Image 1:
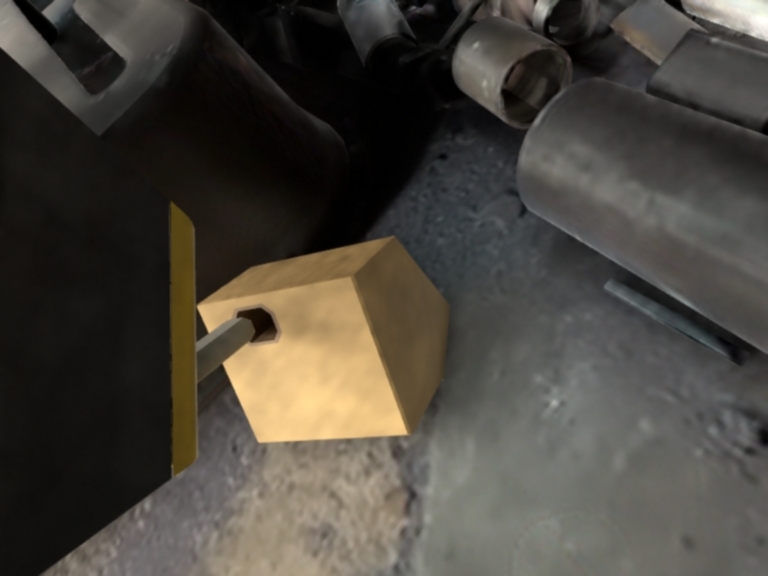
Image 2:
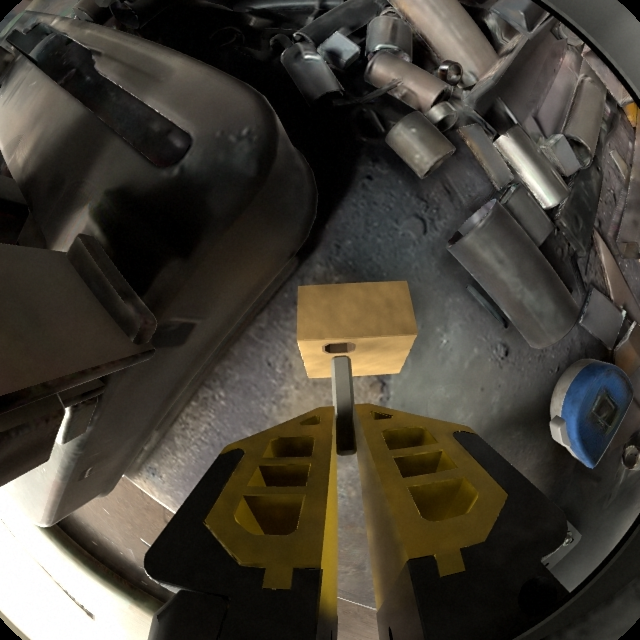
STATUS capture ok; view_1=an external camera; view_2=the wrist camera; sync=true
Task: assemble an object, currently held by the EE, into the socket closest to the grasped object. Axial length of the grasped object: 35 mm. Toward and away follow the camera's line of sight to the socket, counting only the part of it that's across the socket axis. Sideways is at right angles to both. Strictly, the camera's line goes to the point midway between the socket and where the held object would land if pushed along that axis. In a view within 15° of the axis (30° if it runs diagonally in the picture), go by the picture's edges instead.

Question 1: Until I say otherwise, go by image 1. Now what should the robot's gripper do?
Shift the object 0.17 cm toward the bottom of the picture and 0.12 cm away from the viewer. Then push it straight in.
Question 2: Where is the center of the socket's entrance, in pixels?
(256, 325)
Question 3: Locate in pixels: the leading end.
(243, 326)
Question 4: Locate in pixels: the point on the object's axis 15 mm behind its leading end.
(201, 358)
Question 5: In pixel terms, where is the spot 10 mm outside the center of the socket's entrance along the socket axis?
(231, 346)
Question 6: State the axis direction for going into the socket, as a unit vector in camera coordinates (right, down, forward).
[0.37, -0.40, 0.84]
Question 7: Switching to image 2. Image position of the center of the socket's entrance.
(338, 348)
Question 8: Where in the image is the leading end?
(340, 357)
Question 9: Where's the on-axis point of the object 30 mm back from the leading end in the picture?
(345, 440)
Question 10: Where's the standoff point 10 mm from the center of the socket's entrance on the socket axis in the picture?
(340, 373)
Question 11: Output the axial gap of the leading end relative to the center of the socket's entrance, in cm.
0.44 cm
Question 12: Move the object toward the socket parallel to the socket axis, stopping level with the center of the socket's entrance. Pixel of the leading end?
(339, 345)
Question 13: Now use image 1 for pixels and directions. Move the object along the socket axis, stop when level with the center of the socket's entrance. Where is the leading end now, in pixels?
(254, 317)
